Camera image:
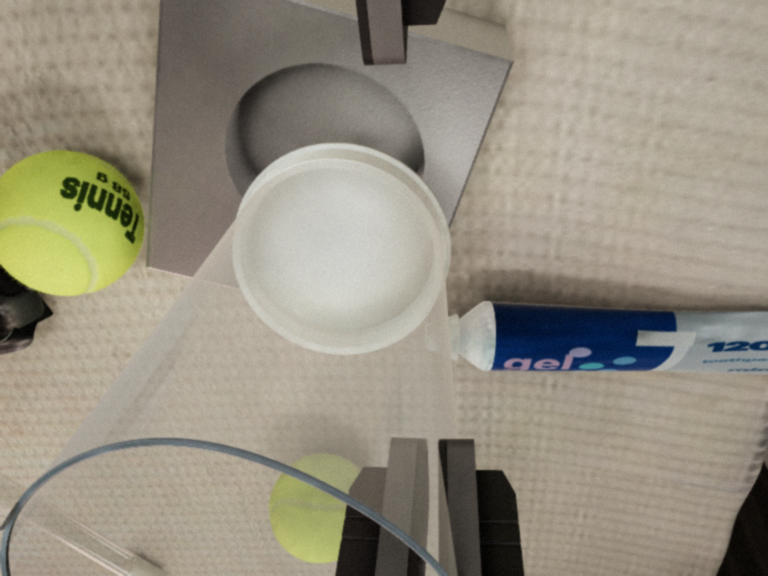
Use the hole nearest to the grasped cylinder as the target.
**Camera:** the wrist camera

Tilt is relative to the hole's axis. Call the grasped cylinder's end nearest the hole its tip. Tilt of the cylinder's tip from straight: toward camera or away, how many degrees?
Away, 11°

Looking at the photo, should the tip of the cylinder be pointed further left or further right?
It should be pointed further left.

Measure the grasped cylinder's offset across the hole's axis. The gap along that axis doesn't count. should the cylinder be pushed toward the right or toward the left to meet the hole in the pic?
toward the left

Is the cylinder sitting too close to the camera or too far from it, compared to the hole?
Too far

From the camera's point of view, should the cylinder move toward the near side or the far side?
Toward the near side.

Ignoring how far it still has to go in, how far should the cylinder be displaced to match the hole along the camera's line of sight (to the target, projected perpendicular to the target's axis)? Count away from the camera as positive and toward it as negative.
-8 mm
